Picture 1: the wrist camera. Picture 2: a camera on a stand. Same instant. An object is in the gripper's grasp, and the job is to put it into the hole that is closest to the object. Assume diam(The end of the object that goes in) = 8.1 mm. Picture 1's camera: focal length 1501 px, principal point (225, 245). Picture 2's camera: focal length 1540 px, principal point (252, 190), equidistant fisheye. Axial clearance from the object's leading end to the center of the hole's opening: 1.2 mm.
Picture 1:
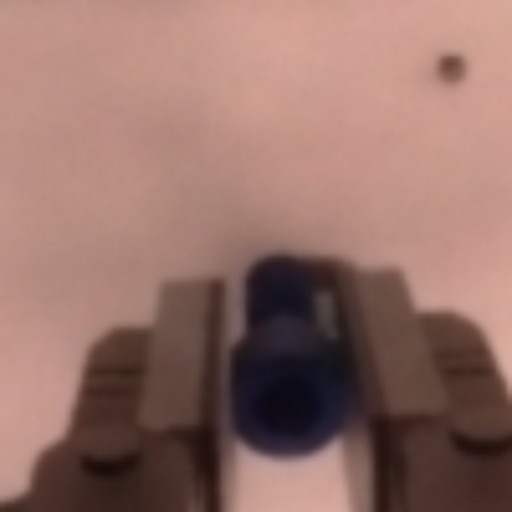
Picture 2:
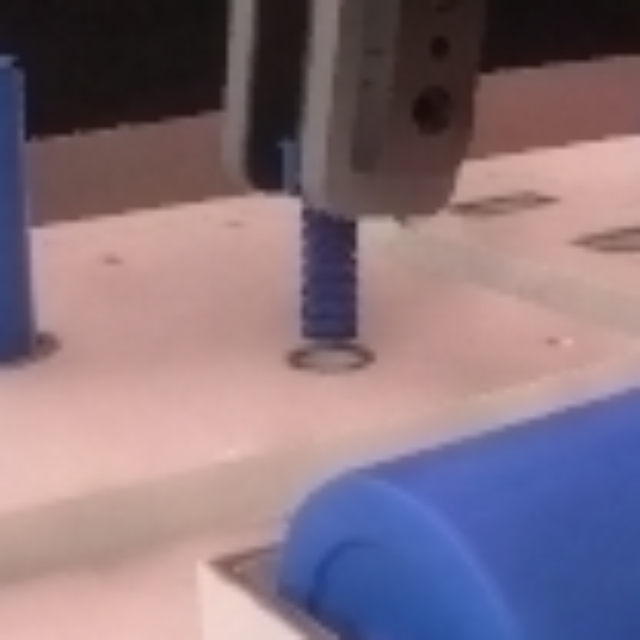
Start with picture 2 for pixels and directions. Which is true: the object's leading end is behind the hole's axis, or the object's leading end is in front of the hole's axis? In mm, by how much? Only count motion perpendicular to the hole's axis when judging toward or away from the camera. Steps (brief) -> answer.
Picture 2: leading end at (329, 335), hole at (329, 357)
Picture 1: leading end at (278, 282), hole at (322, 301)
Let g be the gap along the axis, d the offset away from picture 2's camera, and s the offset to the right in picture 2
s ≈ 0.0 mm
In picture 2 it looks 3.1 mm out along the axis: 0.95 g + 0.31 d = 3.1
In picture 1 it looks -4.8 mm across the axis (right is positive): -0.77 d + 0.64 s = -4.8
Solving: g = 1.2 mm, d = 6.2 mm
Answer: 6.2 mm behind
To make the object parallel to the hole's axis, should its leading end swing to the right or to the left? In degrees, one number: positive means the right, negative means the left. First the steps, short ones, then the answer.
Leading end at (329, 335)
10 mm back along its center line: (329, 265)
If it were straight, that would be at (328, 265)
The difference has a component of 1.5 px to the right
At about 7.27 px/mm, that's 1.5 / 7.27 = 0.2 mm
Its rear end leans asin(0.2 / 10) = 1° that way, so its leading end points to the left
Answer: 1
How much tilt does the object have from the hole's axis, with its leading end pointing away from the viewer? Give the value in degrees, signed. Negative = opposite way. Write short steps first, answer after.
If it were straight, the object would be seen about 73° from end-on
It's seen about 74° from end-on
Its rear end leans 74 - 73 = 1° away from the viewer, so its leading end points toward the viewer
Answer: -1
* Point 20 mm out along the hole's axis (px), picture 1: (334, 393)
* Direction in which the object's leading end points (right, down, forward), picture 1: [0.00, -0.44, 0.90]
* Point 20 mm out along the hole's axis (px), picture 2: (326, 212)
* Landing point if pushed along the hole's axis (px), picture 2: (329, 343)
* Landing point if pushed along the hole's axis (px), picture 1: (278, 277)
